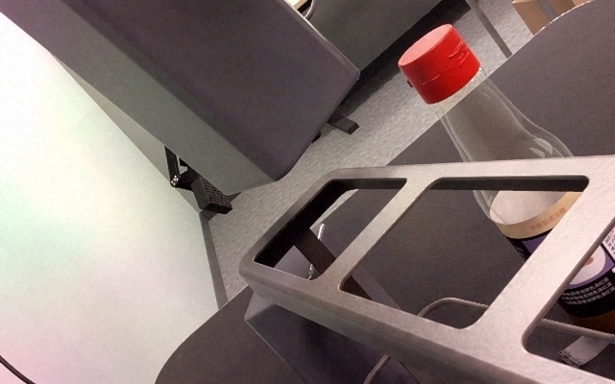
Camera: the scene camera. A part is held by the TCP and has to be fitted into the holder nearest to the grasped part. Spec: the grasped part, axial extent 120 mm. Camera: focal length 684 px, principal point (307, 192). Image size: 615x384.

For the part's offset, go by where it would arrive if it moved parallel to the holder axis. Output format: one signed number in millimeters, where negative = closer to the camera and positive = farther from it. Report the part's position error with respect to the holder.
-11
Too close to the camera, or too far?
Too close.
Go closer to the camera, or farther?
Farther.
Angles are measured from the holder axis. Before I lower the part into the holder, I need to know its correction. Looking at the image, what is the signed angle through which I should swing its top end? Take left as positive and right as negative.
-7.8°
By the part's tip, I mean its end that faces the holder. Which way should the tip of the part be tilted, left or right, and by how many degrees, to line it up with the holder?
Left, 7.8 degrees
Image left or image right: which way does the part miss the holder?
Image right
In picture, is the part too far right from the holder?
Yes
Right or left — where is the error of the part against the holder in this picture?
Right
